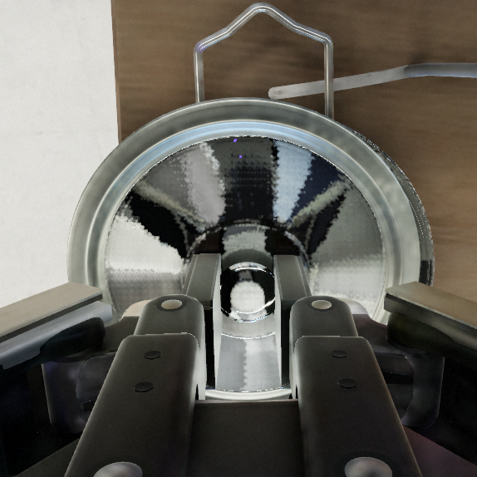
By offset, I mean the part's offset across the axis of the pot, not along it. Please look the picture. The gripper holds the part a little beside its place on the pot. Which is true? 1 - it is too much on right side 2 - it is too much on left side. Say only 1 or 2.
2
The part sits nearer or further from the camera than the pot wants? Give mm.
Nearer, 3 mm.
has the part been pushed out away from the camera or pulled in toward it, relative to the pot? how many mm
pulled in toward the camera, 3 mm
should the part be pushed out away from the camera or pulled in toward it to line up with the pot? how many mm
pushed out away from the camera, 3 mm
